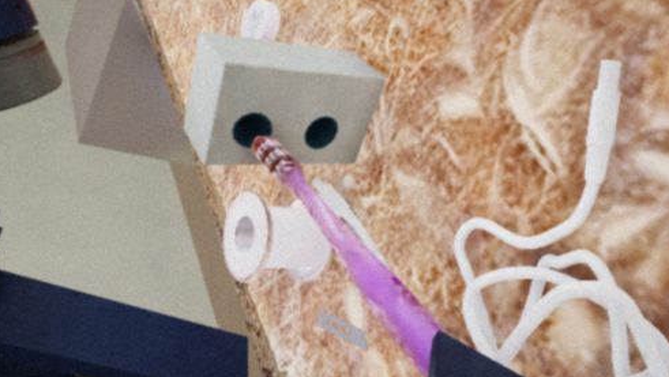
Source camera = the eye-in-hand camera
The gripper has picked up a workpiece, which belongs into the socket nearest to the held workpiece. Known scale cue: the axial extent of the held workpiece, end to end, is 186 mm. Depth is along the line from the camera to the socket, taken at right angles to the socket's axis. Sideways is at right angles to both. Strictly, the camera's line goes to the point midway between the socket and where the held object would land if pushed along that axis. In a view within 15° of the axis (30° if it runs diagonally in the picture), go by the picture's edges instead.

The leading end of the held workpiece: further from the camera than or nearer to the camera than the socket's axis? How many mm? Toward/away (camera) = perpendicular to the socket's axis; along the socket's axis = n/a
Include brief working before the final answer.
Leading end at (260, 141), socket at (252, 131)
Gap along the axis ≈ 3.5 mm
Pushed straight in, it lands at (258, 137)
Its miss has a component of 8.1 px further from the camera
Scale that way ≈ 1.67 px/mm
Offset = 8.1 / 1.67 = 4.9 mm
So: 4.9 mm further
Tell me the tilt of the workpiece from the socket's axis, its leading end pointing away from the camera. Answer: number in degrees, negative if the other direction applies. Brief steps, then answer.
If it were straight, the workpiece would be seen about 39° from end-on
It's seen about 41° from end-on
Its rear end leans 41 - 39 = 2° further from the camera, so its leading end points nearer to the camera
So: -2
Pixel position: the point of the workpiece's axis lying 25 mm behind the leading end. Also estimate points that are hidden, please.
(284, 169)
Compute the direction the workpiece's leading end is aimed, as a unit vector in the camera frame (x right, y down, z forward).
[-0.51, -0.57, 0.65]
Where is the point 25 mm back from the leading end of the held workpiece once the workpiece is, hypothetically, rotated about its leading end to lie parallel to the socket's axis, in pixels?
(281, 169)
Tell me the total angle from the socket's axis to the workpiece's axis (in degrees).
3
